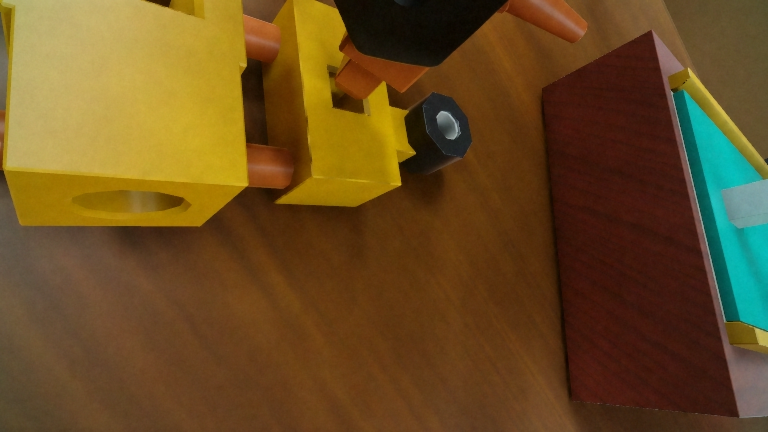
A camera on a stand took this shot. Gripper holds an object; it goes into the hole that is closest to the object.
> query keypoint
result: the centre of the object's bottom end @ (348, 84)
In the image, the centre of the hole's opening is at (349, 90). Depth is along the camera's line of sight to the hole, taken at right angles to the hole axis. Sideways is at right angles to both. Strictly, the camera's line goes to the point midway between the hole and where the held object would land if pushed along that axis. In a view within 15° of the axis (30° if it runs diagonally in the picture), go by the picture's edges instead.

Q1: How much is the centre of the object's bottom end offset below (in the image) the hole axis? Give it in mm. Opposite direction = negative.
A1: -1.1

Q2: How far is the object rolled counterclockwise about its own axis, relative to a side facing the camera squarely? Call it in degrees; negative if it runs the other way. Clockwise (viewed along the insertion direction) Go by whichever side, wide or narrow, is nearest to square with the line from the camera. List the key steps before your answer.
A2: Across its leading end, its midline runs from (335, 75) to (361, 92)
Square to the camera, that would run from (337, 73) to (360, 95)
So it's rolled about 14° counterclockwise
=> 14

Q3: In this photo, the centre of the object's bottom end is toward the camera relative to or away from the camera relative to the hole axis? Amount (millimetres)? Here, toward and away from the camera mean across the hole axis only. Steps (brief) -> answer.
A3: Leading end at (348, 84), hole at (349, 90)
Gap along the axis ≈ 2.4 mm
Pushed straight in, it lands at (342, 89)
Its miss has a component of 4.0 px toward the camera
Scale that way ≈ 3.07 px/mm
Offset = 4.0 / 3.07 = 1.3 mm
=> Toward, 1.3 mm

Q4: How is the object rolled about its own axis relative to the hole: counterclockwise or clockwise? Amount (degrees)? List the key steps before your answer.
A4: Across its leading end, its midline runs from (335, 75) to (361, 92)
Matched to the hole, that would run from (335, 81) to (361, 87)
So it's rolled about 26° clockwise
=> Clockwise, 26 degrees

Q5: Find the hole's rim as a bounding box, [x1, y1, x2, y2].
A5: [328, 67, 368, 113]

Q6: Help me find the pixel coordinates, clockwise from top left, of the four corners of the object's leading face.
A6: (339, 65), (365, 82), (357, 103), (331, 86)

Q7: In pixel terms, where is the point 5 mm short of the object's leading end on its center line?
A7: (359, 71)

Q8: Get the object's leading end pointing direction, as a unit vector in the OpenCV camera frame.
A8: [-0.53, 0.28, 0.80]

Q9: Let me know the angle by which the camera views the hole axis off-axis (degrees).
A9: 46 degrees

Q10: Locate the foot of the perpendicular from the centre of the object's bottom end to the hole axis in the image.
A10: (355, 85)

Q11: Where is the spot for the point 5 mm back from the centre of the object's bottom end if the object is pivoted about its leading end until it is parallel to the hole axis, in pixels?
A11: (361, 72)
